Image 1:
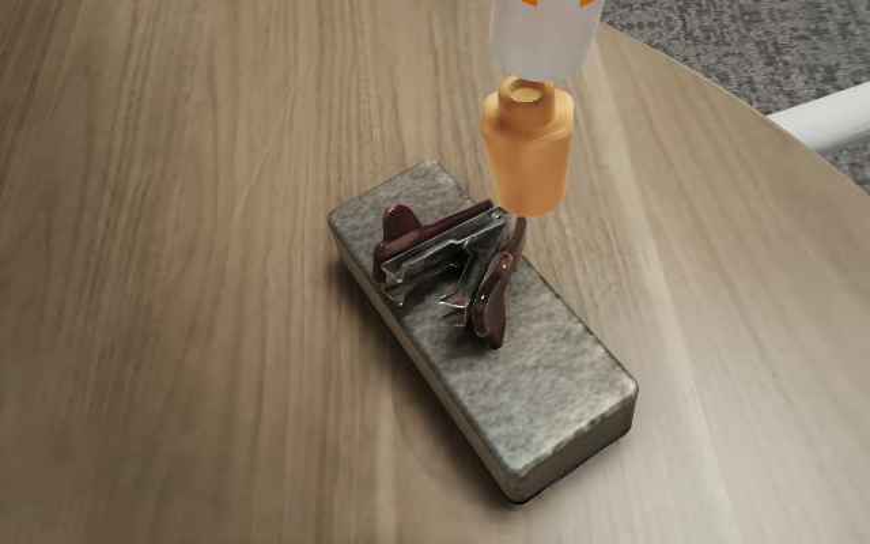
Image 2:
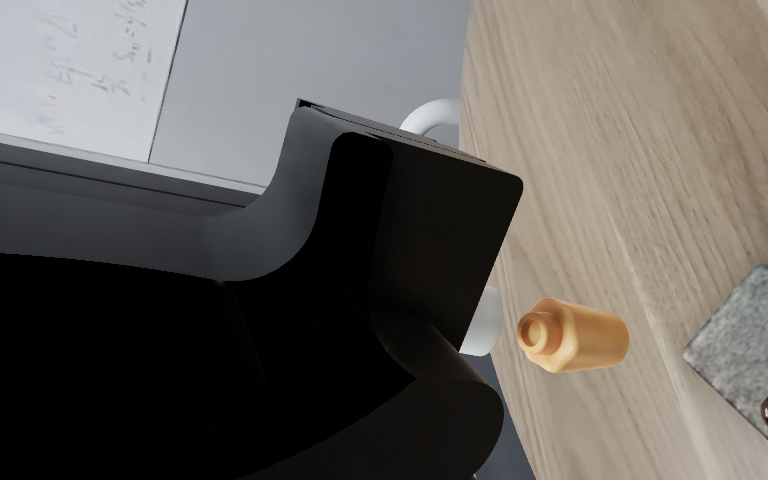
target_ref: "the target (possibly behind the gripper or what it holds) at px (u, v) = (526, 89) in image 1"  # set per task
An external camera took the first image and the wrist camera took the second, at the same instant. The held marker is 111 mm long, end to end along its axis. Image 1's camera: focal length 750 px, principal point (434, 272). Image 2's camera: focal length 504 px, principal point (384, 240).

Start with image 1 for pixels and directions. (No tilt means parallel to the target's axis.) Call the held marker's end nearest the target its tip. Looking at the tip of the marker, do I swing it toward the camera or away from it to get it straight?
Toward
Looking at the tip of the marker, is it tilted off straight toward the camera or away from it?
Away
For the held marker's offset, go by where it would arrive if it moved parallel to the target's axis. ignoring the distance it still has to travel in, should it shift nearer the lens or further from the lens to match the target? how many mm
further from the lens, 3 mm
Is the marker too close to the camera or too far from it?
Too close
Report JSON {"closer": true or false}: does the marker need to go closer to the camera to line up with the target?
{"closer": false}
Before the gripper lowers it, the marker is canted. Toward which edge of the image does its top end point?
Right
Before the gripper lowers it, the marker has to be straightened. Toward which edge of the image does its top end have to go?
Left
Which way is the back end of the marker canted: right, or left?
It's canted right.
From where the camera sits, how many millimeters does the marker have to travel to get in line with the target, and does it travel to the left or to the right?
3 mm, to the left
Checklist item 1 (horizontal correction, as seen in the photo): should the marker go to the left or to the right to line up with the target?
Left
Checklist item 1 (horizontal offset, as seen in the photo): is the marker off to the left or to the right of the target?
Right
